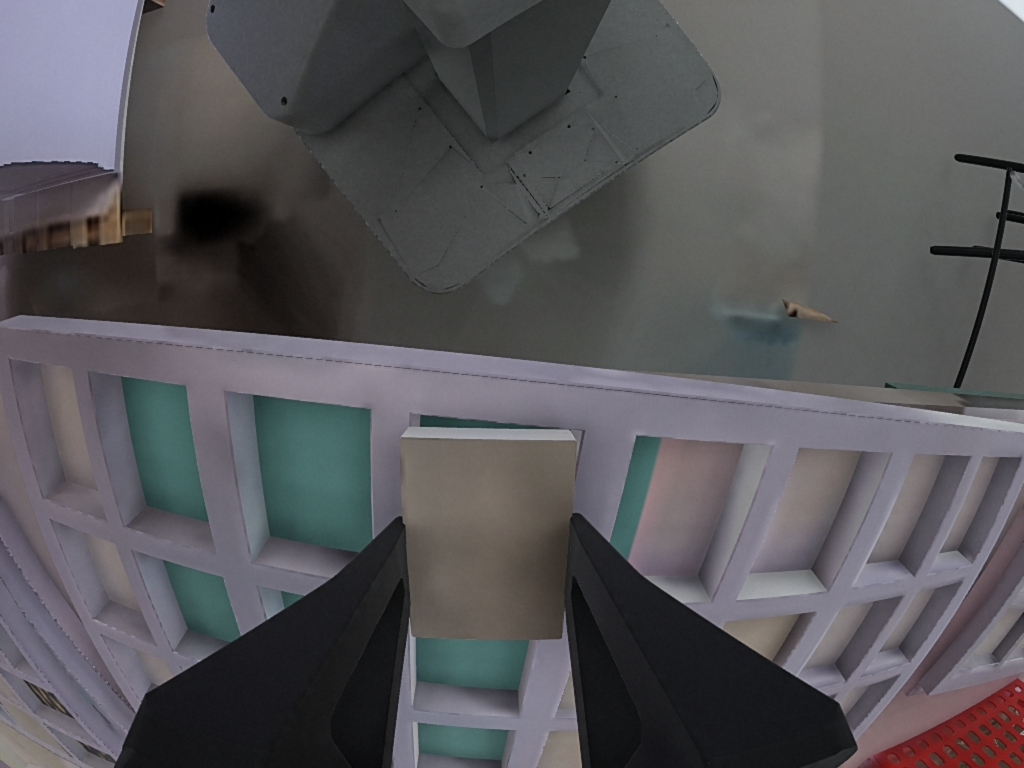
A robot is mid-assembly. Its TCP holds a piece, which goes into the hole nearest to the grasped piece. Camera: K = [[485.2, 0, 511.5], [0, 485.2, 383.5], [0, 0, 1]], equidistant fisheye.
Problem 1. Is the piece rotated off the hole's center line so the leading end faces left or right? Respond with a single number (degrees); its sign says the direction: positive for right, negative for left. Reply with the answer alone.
0
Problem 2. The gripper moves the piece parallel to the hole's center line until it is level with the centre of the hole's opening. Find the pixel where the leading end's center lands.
(488, 515)
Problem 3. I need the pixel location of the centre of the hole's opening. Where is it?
(486, 521)
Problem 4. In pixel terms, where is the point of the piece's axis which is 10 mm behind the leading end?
(486, 551)
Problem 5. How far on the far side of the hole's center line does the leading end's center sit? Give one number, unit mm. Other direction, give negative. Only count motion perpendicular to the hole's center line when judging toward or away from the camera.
-2
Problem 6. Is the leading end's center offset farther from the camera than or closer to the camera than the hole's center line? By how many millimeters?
Closer, 2 mm
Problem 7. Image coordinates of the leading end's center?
(487, 531)
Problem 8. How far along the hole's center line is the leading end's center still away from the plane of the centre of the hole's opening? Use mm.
7 mm
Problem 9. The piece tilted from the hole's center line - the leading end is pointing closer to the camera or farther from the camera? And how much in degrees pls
Farther, 10°
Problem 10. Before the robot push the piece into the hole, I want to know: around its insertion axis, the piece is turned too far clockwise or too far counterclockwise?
Too far counterclockwise
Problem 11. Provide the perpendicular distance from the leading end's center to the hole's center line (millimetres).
2 mm
